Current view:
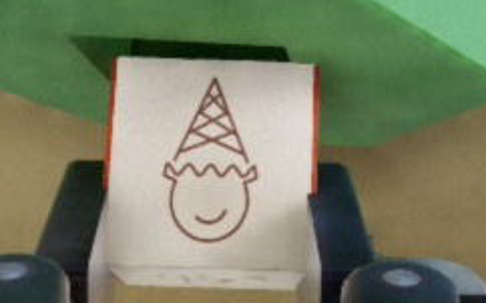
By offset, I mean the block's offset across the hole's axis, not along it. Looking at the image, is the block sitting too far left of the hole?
No

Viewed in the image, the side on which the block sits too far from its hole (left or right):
Right

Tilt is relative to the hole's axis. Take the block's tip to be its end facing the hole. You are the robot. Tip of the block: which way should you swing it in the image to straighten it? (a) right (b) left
a
